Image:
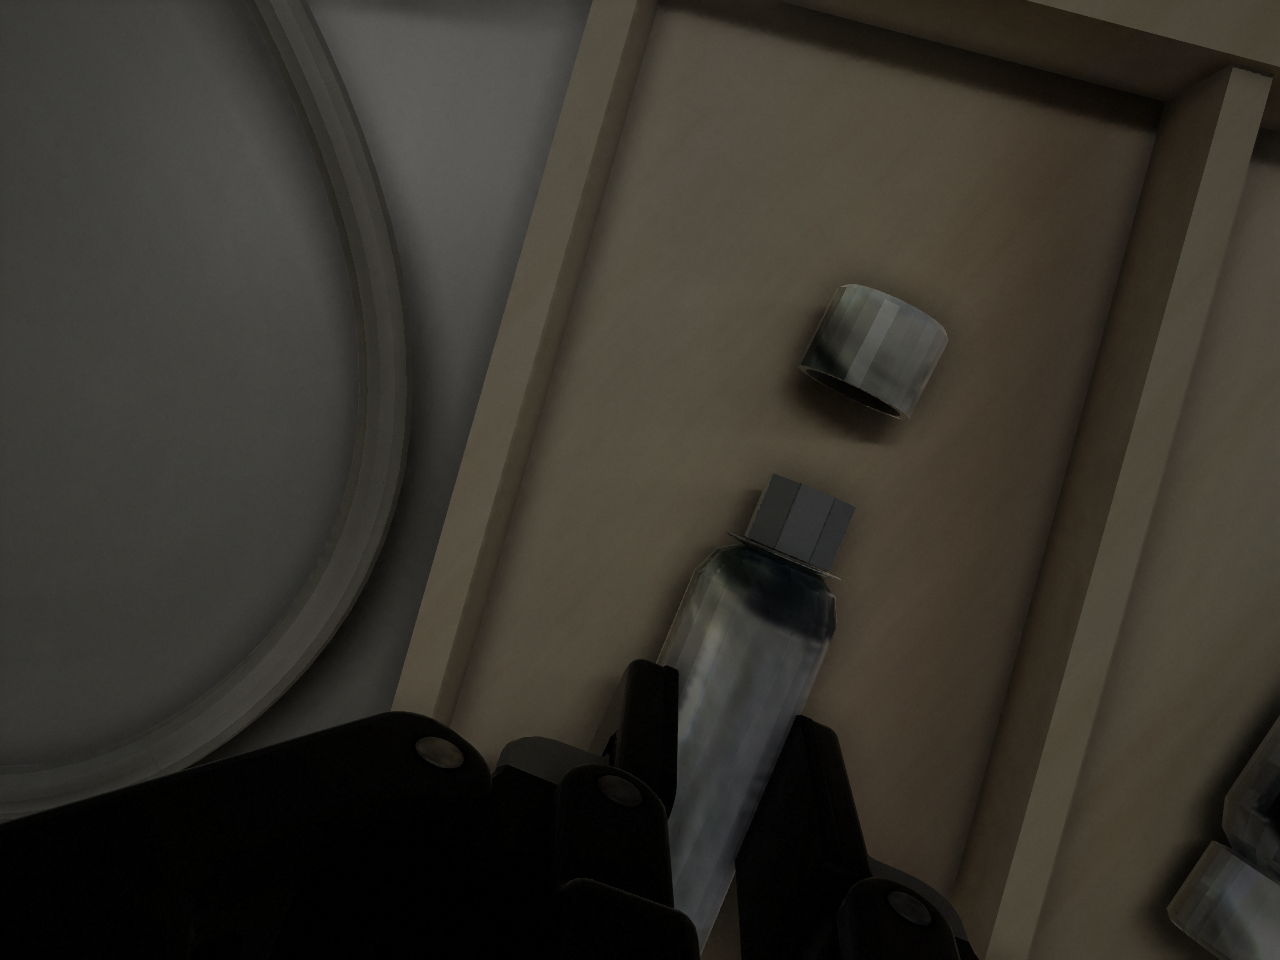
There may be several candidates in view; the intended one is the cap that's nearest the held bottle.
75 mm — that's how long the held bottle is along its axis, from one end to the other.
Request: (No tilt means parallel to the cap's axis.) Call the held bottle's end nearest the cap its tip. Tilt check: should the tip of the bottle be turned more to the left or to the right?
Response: right

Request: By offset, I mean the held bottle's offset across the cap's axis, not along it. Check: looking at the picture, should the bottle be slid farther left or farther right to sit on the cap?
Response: Farther left

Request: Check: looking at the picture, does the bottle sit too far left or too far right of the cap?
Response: Too far right

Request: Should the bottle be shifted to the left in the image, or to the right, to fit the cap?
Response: It should be shifted to the left.

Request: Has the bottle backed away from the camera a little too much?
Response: No
